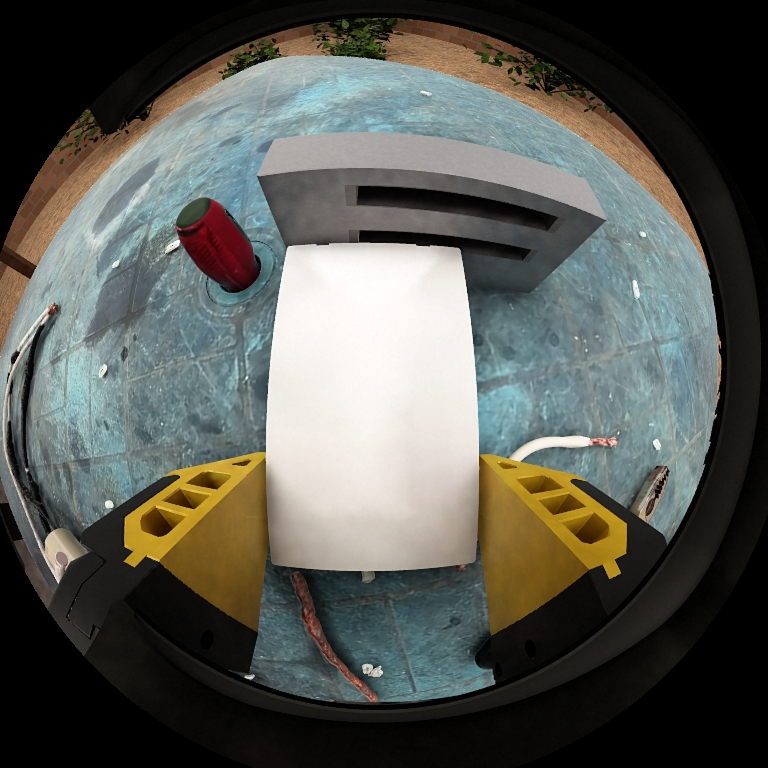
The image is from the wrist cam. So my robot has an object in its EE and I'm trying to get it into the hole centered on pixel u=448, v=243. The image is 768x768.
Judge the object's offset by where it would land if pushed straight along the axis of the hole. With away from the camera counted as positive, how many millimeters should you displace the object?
-1.1 mm
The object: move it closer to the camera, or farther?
Closer
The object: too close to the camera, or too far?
Too far
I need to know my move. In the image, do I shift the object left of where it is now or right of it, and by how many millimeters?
Right of it, 31.0 mm
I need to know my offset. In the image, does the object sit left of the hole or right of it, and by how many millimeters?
Left of it, 31.0 mm
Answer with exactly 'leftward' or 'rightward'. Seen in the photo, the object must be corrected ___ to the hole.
rightward
